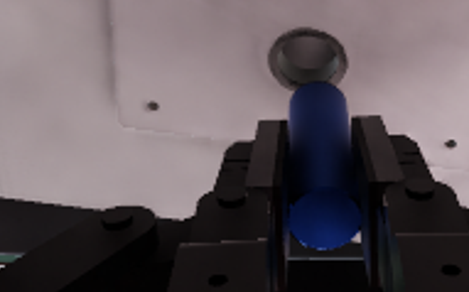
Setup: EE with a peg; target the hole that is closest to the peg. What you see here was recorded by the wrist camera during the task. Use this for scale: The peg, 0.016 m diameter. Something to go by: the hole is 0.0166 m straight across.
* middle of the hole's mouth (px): (307, 61)
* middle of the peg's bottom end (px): (317, 106)
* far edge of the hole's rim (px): (305, 86)
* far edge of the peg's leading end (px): (315, 131)
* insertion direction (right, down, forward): [0.06, -0.57, 0.82]
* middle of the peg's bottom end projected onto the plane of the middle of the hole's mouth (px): (319, 83)
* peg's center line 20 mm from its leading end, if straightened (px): (313, 155)
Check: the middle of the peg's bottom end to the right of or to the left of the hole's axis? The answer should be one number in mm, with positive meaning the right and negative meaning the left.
3.9
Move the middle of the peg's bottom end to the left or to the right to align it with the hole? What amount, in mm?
left, 3.9 mm
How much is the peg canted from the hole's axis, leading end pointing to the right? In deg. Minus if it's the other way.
-4
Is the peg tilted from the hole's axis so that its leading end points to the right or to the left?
left
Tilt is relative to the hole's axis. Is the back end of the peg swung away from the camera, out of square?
No
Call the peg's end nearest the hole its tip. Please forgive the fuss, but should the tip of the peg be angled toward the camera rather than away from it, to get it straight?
Yes
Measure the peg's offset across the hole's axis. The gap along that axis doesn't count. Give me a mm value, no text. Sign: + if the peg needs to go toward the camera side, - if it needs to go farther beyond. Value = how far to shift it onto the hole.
7.2
